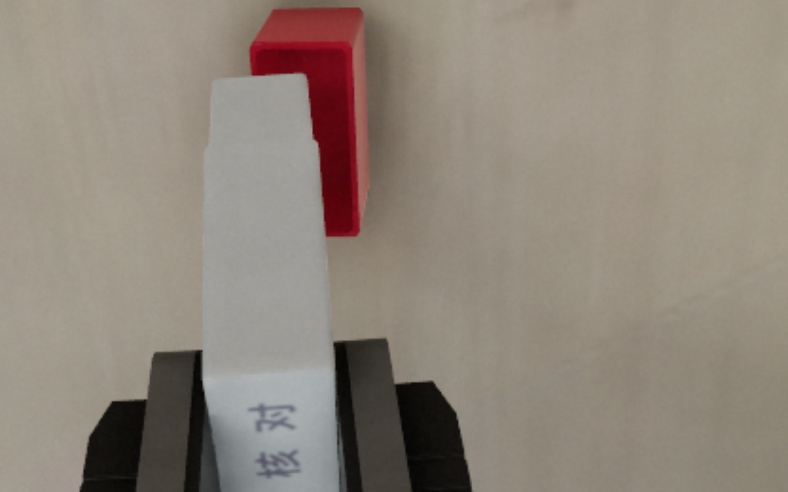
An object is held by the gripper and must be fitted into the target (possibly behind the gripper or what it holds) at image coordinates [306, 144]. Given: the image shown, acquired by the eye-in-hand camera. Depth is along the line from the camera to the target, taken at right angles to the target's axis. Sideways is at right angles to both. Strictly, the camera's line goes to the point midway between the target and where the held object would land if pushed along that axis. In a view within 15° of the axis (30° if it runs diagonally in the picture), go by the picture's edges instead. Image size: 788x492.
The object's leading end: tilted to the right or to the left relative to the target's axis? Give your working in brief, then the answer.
Leading end at [267, 164]
50 mm back along its center line: [275, 392]
If it were straight, that would be at [195, 331]
The difference has a component of 98.1 px to the right
At about 7.96 px/mm, that's 98.1 / 7.96 = 12.3 mm
Its tail end leans asin(12.3 / 50) = 14° that way, so its leading end points to the left
=> Left
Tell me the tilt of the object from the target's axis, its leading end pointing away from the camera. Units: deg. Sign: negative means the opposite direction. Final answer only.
-7
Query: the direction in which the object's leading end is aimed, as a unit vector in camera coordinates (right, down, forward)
[-0.07, -0.62, 0.78]
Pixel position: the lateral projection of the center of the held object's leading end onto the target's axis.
[298, 166]
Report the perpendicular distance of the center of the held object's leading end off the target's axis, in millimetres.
5.2 mm
